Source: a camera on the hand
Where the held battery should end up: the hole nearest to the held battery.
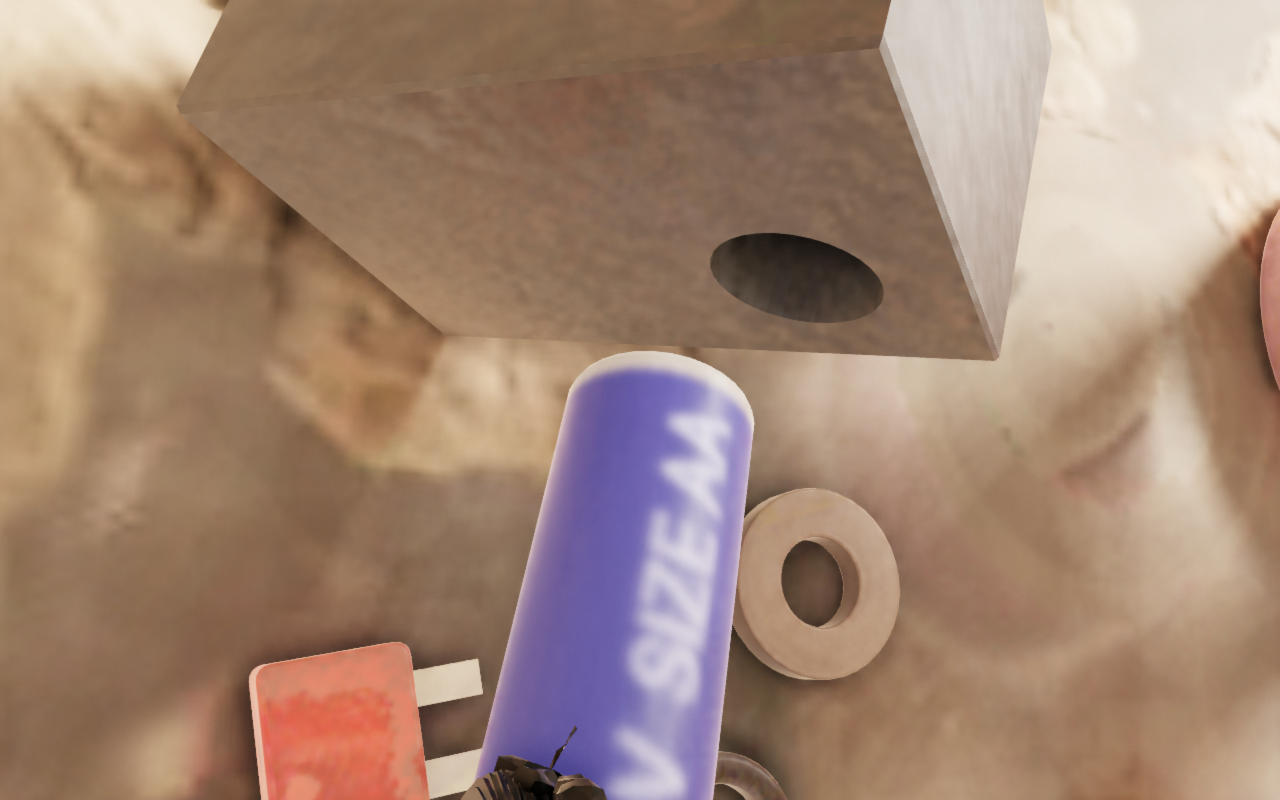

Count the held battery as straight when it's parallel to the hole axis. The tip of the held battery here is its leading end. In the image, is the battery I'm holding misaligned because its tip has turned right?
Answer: No

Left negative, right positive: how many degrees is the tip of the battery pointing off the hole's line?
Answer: -5°

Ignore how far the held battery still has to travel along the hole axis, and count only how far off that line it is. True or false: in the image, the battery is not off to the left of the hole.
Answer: False

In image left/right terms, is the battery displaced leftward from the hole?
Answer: Yes

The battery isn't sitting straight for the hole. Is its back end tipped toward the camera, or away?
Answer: Toward

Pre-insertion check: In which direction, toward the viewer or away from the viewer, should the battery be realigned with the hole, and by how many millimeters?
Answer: Away from the viewer, 4.9 mm

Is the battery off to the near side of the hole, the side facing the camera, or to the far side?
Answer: near

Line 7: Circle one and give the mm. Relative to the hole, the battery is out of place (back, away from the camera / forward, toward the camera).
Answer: Forward, toward the camera, 4.9 mm
